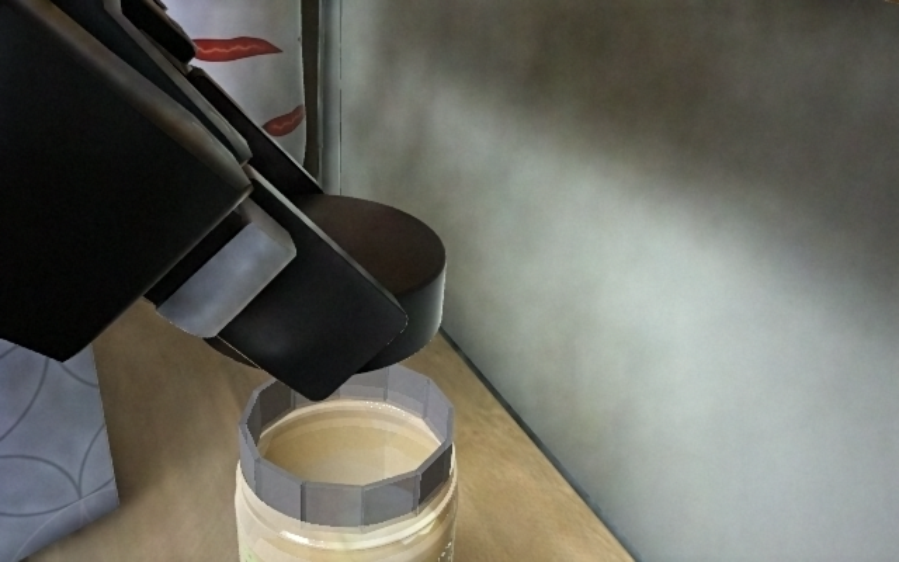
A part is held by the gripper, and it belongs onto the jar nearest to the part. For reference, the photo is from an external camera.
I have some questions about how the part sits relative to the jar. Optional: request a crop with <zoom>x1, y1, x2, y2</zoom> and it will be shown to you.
<zoom>80, 92, 550, 562</zoom>
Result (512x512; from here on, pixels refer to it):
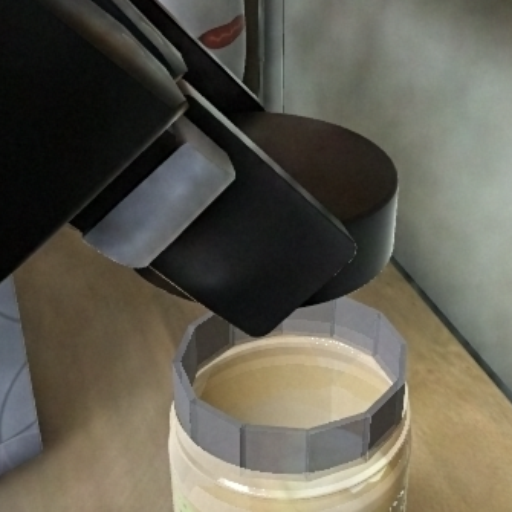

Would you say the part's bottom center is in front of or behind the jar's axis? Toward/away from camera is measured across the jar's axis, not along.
behind

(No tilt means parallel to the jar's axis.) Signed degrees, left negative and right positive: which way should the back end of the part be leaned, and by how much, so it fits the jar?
-2°

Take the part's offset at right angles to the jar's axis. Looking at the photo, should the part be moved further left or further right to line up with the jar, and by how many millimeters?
Further right, 6 mm

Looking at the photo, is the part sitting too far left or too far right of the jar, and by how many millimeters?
Too far left, 6 mm
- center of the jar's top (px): [293, 352]
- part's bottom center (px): [260, 232]
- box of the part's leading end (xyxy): [120, 173, 392, 311]
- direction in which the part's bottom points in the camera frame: [-0.11, 0.88, 0.47]
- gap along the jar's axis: 19 mm
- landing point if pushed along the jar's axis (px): [260, 319]
